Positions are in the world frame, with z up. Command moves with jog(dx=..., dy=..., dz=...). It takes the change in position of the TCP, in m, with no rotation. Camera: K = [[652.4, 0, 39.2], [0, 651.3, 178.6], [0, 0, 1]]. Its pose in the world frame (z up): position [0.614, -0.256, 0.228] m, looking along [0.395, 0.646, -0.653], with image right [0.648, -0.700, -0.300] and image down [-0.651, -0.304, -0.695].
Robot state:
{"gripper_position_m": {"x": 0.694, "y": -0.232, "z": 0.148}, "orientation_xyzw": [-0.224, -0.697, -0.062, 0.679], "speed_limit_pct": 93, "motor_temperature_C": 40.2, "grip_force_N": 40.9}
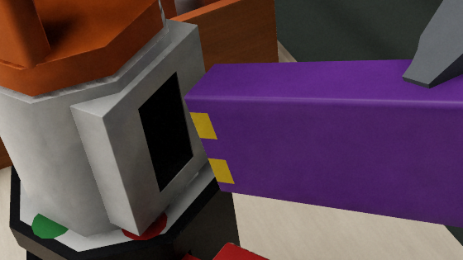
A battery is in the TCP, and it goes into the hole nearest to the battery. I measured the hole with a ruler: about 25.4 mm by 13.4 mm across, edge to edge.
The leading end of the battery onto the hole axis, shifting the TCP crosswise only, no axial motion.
jog(dx=0.000, dy=0.000, dz=-0.006)
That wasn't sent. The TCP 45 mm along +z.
jog(dx=0.000, dy=0.000, dz=0.045)
